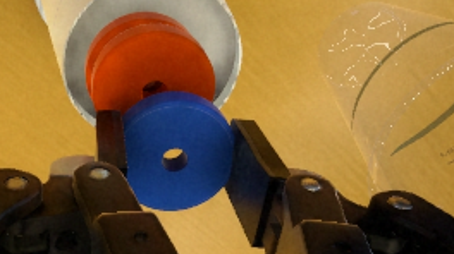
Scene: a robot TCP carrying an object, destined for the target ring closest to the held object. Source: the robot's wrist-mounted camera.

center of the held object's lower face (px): x=170, y=145
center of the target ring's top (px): x=154, y=93
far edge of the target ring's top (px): x=170, y=142
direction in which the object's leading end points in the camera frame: [-0.03, -0.45, 0.89]
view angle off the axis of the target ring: 28°
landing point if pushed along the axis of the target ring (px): x=168, y=140
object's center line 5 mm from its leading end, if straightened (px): x=173, y=154

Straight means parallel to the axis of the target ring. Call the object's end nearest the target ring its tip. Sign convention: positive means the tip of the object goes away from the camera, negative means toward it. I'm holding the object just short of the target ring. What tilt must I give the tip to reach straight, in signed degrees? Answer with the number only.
-5

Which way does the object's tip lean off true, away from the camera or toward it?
Away

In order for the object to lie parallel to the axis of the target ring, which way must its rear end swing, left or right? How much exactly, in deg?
1° right

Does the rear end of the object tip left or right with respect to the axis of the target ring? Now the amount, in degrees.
1° left

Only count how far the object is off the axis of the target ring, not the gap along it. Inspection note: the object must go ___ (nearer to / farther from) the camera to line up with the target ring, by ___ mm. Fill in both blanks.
Nearer to, 18 mm

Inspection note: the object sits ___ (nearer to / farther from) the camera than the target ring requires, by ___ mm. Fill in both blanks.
Farther from, 18 mm
